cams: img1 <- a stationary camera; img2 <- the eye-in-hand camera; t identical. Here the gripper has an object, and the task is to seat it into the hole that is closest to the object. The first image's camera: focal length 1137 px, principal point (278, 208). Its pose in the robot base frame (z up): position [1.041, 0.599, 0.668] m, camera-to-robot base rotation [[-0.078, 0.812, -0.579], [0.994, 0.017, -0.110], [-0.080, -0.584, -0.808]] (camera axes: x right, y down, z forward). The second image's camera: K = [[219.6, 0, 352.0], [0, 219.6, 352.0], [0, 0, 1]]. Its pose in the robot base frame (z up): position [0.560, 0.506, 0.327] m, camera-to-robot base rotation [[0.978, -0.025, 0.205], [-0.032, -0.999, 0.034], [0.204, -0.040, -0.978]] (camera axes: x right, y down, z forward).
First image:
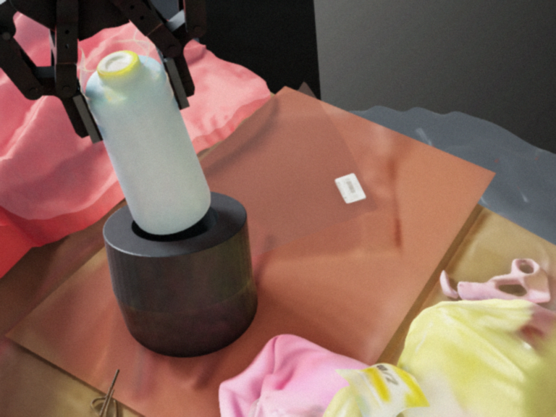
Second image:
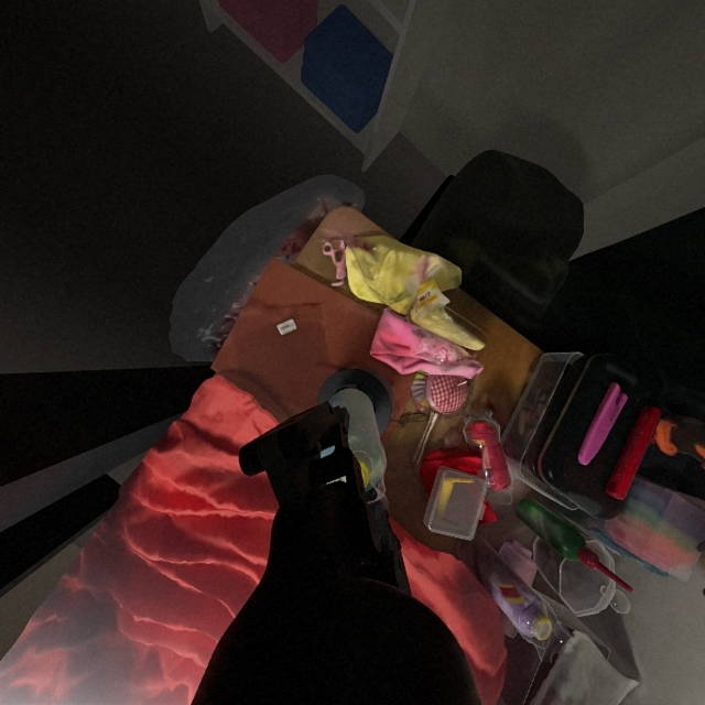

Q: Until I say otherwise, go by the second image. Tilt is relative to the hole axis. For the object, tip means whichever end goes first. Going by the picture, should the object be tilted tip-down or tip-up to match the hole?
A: tip-down
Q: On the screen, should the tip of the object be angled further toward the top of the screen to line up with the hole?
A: No
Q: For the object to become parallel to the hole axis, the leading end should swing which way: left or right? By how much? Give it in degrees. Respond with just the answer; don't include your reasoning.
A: right, 16°
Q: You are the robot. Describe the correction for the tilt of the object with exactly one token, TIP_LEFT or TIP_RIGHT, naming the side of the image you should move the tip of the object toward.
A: TIP_RIGHT
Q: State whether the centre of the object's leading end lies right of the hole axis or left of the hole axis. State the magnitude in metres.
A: left, 0.0001 m
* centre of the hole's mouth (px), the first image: (174, 221)
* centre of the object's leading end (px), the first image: (173, 209)
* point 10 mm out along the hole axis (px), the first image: (173, 207)
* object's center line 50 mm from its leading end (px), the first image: (151, 151)
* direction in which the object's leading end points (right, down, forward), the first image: [0.22, 0.73, 0.65]
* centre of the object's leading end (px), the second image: (350, 409)
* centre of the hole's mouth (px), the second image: (352, 407)
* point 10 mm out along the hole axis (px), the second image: (350, 409)
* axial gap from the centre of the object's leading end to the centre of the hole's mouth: 0.0089 m
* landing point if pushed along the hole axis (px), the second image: (352, 407)
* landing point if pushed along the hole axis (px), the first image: (175, 220)
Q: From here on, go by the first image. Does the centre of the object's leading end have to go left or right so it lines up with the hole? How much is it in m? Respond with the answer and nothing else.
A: left, 0.0002 m
